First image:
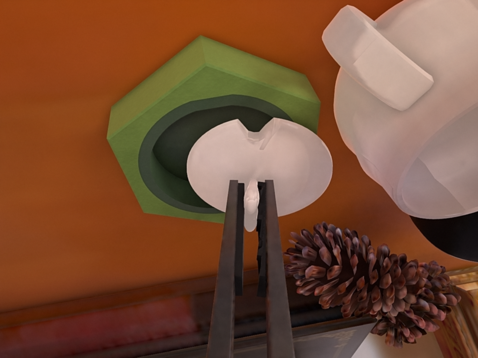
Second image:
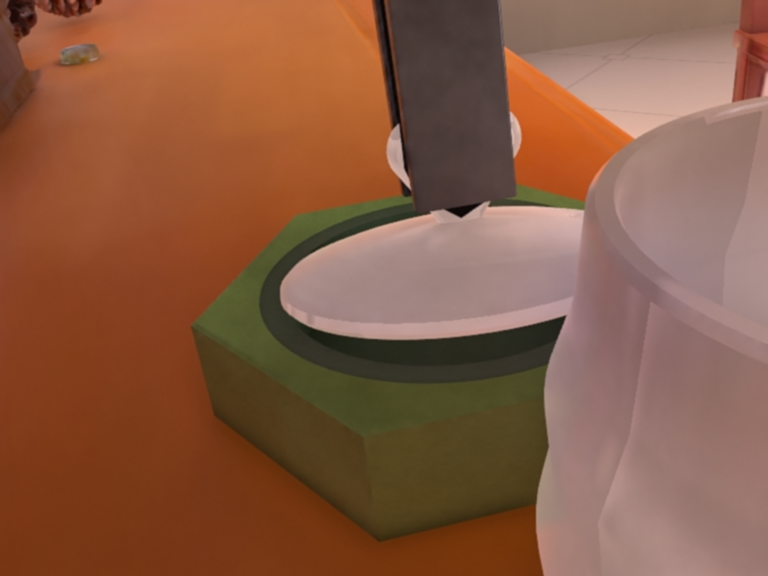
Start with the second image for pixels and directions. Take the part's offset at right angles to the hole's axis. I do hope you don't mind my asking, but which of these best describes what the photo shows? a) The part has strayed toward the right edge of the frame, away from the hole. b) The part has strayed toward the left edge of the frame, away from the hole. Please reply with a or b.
a
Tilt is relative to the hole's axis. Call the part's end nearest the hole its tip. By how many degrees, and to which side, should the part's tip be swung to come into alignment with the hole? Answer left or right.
2.9 degrees, left
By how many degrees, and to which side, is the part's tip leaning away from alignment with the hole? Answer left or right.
2.9 degrees, right
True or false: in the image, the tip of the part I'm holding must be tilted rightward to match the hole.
False
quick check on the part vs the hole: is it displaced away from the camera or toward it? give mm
toward the camera, 17.6 mm
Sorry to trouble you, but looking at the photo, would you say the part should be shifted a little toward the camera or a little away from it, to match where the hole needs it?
away
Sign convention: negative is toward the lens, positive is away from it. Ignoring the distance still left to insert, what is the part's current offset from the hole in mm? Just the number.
-17.6
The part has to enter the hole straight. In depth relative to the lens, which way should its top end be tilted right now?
Toward the lens
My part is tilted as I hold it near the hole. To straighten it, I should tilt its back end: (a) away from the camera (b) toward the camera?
b
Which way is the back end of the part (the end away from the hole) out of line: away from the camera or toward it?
Away from the camera
